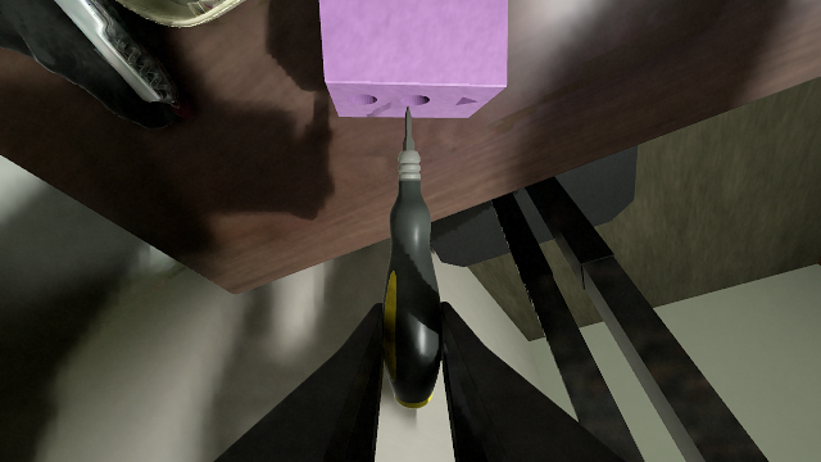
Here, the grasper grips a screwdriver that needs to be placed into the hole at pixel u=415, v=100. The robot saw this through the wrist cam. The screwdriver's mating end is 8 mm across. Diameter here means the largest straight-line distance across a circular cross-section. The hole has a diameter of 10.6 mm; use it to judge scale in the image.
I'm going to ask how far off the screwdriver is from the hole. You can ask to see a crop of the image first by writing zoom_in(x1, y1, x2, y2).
zoom_in(320, 50, 480, 210)
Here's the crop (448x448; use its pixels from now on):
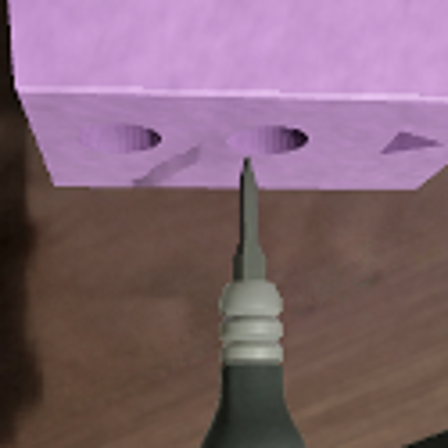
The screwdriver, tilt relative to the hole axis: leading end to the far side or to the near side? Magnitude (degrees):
Near side, 0.2°
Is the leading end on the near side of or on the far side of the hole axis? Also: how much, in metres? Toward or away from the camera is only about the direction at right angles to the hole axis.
Near side, 0.0071 m
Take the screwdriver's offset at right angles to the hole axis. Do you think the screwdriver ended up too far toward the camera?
Yes
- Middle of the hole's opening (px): x=267, y=141
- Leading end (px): x=247, y=157
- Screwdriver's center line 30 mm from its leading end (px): x=252, y=406
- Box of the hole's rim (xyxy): [227, 126, 308, 154]
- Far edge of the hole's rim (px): x=267, y=154
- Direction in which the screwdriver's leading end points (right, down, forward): [-0.02, -0.99, -0.13]
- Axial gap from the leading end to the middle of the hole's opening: 0.0041 m
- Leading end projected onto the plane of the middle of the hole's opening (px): x=246, y=121
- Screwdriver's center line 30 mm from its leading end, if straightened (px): x=255, y=406
